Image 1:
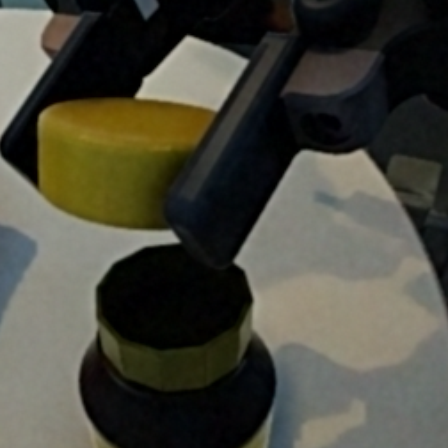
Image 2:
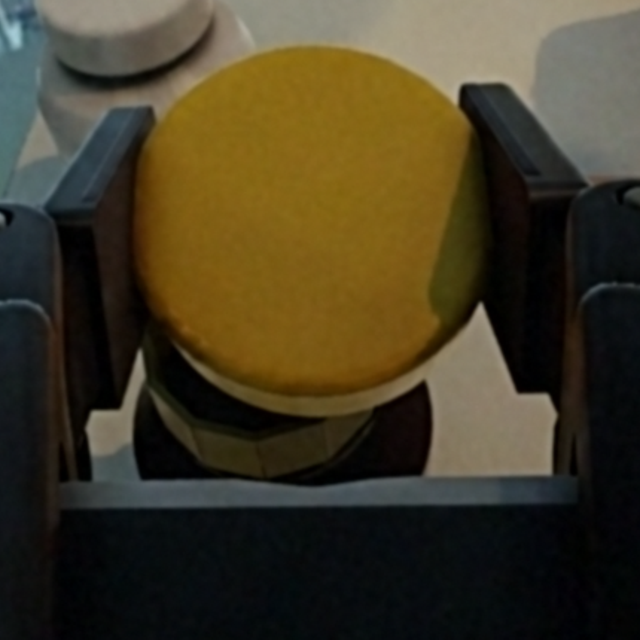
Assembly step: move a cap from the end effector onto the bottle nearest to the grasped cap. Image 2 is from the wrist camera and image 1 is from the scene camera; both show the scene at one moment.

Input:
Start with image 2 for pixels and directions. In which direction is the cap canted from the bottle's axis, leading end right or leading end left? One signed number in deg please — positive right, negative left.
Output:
0
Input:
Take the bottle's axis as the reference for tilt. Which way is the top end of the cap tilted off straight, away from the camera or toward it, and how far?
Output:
Toward the camera, 18 degrees
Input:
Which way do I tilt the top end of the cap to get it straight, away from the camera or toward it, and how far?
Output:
Away from the camera, 18 degrees
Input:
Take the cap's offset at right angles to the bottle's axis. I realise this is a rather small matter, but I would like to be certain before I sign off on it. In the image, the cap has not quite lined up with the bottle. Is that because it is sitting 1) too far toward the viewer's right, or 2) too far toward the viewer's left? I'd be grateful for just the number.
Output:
1
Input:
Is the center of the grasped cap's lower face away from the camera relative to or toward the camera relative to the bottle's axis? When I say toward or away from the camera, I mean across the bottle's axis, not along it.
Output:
Toward
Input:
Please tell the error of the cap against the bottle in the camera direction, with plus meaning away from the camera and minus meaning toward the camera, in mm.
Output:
-4.4 mm
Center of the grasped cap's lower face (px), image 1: [138, 194]
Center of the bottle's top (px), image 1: [171, 292]
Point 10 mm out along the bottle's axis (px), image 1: [169, 260]
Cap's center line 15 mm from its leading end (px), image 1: [144, 123]
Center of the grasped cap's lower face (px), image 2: [312, 248]
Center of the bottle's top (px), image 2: [257, 323]
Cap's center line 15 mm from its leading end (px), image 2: [309, 205]
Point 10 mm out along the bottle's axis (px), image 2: [247, 286]
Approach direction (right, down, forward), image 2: [0.14, 0.66, 0.74]
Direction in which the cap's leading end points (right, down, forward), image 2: [0.09, 0.41, 0.91]
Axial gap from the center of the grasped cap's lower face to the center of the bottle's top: 21.6 mm
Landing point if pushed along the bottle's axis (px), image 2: [325, 337]
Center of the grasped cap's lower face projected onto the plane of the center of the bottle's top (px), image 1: [146, 268]
